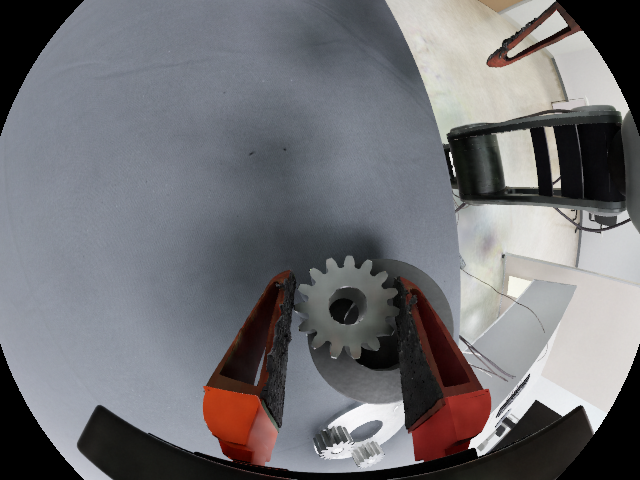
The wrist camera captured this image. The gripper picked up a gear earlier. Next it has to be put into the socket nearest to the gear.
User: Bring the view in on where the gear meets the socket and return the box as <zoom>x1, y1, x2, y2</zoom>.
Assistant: <zoom>240, 180, 510, 450</zoom>
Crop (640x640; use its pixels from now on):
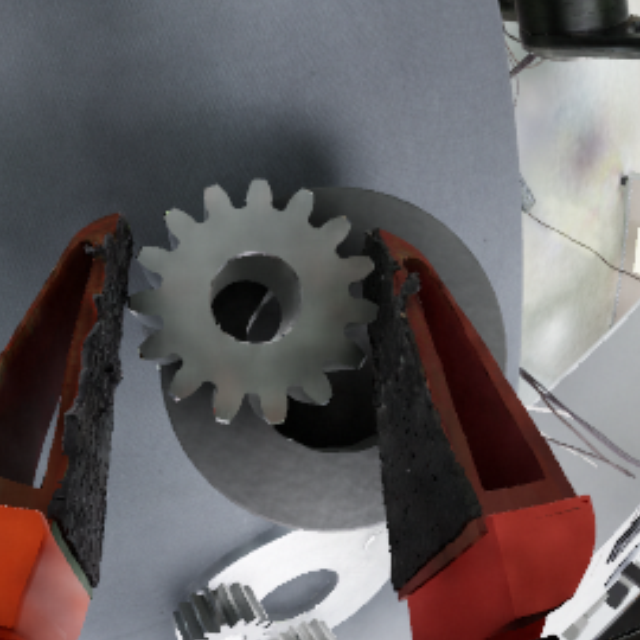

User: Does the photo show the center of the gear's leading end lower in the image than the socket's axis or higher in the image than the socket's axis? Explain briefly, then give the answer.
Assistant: Leading end at [245, 315], socket at [343, 354]
Gap along the axis ≈ 4.2 mm
Pushed straight in, it lands at [245, 318]
Its miss has a component of 40.6 px up in the image
Scale that way ≈ 4.56 px/mm
Offset = 40.6 / 4.56 = 8.9 mm
Final answer: higher

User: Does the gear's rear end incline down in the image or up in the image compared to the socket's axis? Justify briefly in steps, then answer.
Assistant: Leading end at [245, 315]
20 mm back along its center line: [253, 302]
If it were straight, that would be at [247, 296]
The difference has a component of 5.5 px down in the image
At about 5.61 px/mm, that's 5.5 / 5.61 = 1.0 mm
Its rear end leans asin(1.0 / 20) = 3° that way, so its leading end points up in the image
Final answer: down

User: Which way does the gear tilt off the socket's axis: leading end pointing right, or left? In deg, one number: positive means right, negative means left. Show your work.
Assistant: Leading end at [245, 315]
20 mm back along its center line: [253, 302]
If it were straight, that would be at [247, 296]
The difference has a component of 5.8 px right
At about 5.79 px/mm, that's 5.8 / 5.79 = 1.0 mm
Its rear end leans asin(1.0 / 20) = 3° that way, so its leading end points left
Final answer: -3

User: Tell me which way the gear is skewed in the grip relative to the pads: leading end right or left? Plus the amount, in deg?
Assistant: 0 degrees

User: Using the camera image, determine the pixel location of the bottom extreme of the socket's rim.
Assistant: [348, 453]

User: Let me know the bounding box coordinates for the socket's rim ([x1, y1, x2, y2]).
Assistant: [242, 258, 436, 452]

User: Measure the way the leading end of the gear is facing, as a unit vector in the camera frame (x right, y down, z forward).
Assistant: [0.03, 0.42, 0.91]
